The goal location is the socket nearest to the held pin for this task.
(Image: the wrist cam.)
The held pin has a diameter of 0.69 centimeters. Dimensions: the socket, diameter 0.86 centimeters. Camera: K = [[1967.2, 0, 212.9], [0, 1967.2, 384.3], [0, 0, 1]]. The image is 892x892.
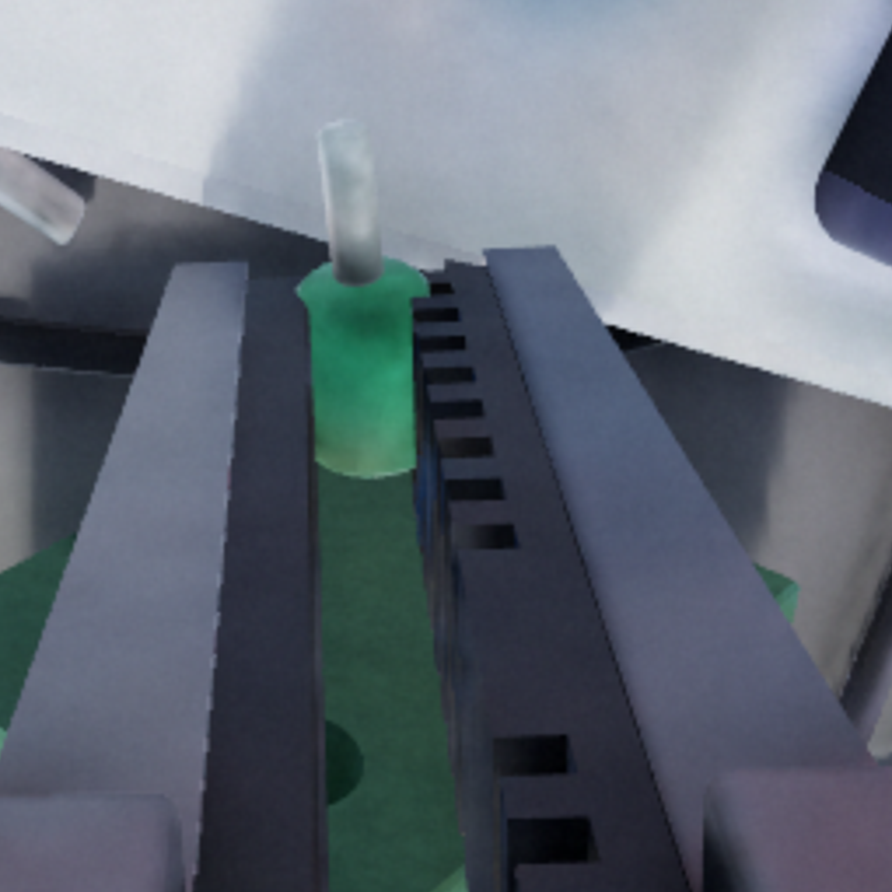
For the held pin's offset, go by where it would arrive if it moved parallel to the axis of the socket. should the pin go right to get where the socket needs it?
no
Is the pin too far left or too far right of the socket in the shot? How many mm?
Right, 3.4 mm
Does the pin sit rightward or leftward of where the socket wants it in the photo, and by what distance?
Rightward, 3.4 mm
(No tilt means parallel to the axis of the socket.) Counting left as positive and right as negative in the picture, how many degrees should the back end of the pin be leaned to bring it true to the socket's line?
-10°
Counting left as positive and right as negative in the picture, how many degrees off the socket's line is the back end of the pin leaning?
10°
